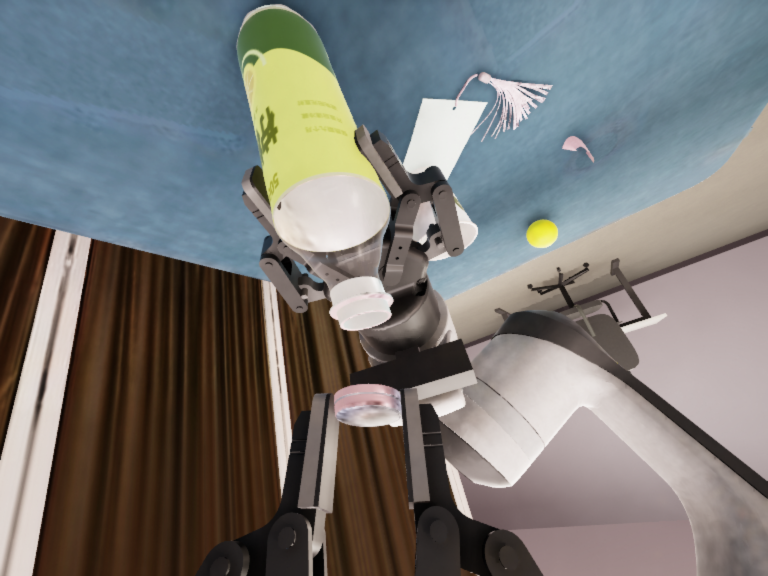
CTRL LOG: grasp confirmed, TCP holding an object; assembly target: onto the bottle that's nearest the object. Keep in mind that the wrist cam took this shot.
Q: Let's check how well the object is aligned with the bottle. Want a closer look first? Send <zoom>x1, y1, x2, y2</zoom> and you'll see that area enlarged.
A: <zoom>270, 280, 430, 440</zoom>
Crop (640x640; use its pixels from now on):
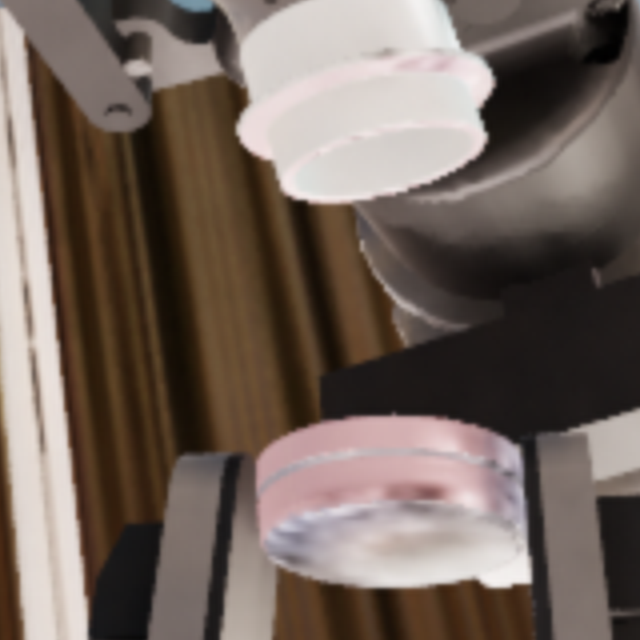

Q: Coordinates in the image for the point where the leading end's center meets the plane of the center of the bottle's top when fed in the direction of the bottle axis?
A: (326, 177)

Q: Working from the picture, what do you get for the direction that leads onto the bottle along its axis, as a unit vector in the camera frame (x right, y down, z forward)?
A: [-0.25, -0.88, 0.40]

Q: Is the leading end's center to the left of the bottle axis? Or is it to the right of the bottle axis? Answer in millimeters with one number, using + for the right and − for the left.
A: -7.0

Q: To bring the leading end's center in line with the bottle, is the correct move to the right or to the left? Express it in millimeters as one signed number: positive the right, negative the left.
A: 7.0

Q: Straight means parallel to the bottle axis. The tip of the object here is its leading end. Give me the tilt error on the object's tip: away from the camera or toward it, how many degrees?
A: Away from the camera, 16°

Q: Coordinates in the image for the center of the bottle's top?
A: (385, 165)

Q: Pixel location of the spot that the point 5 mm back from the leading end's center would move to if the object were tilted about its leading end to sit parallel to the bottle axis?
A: (402, 517)

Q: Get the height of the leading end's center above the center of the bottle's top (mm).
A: 33.1 mm

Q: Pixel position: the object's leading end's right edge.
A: (525, 461)

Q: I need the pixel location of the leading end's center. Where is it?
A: (391, 468)

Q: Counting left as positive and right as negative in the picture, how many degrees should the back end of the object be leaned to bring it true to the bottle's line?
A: -12°

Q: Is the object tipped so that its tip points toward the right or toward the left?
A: Its tip points toward the right.

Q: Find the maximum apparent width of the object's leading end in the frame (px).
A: 269 px

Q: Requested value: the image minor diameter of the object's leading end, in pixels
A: 99 px
